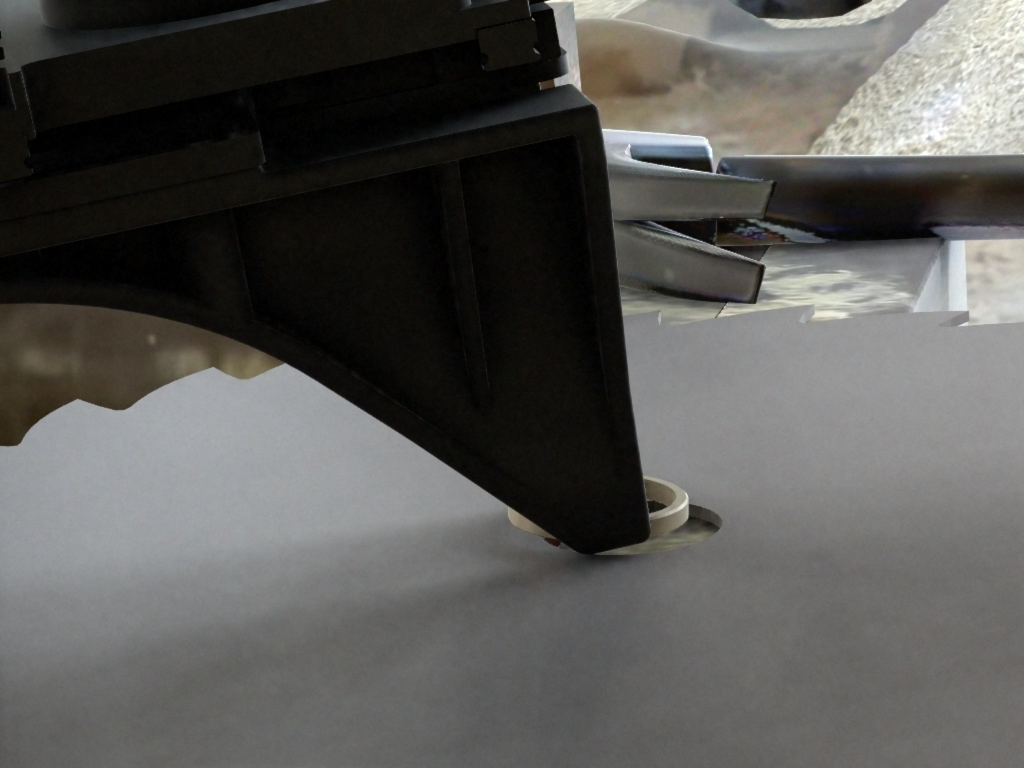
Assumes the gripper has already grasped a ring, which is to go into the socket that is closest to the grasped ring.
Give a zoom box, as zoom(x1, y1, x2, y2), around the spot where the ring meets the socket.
zoom(400, 358, 810, 768)
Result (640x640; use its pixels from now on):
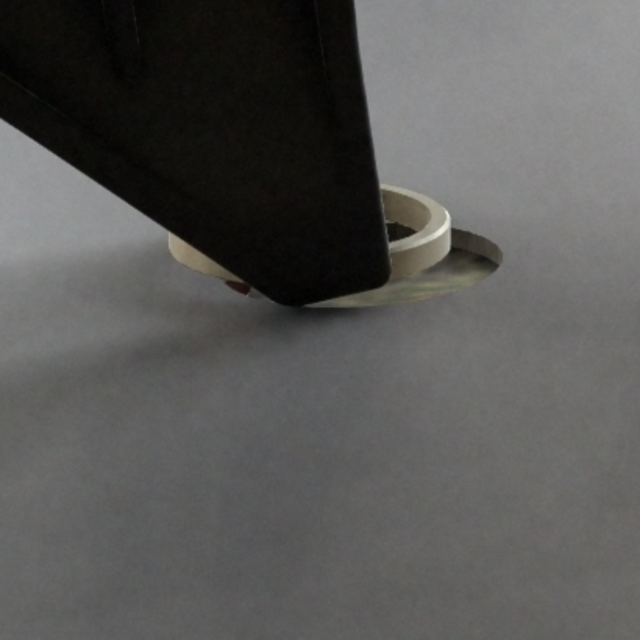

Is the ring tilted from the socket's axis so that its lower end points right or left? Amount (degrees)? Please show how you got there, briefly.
Lower end at (309, 246)
10 mm back along its center line: (309, 157)
If it were straight, that would be at (303, 157)
The difference has a component of 5.2 px right
At about 9.29 px/mm, that's 5.2 / 9.29 = 0.6 mm
Its top leans asin(0.6 / 10) = 3° that way, so its lower end points left
Answer: Left, 3°

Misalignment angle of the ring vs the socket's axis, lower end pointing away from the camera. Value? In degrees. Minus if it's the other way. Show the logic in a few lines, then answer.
If it were straight, the ring would be seen about 73° from end-on
It's seen about 73° from end-on
Its top leans 73 - 73 = 0°
Answer: 0

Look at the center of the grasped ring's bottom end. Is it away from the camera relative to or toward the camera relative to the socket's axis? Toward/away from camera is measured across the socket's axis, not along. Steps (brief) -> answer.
Lower end at (309, 246), socket at (361, 264)
Gap along the axis ≈ 1.6 mm
Pushed straight in, it lands at (310, 260)
Its miss has a component of 6.5 px away from the camera
Scale that way ≈ 2.71 px/mm
Offset = 6.5 / 2.71 = 2.4 mm
Answer: Away

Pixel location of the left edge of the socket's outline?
(219, 273)

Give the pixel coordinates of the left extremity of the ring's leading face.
(169, 247)

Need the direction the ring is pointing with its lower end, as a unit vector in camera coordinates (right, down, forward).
[0.01, 0.97, 0.25]

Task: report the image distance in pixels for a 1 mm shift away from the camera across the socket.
2.7

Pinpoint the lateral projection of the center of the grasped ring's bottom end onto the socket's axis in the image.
(360, 249)
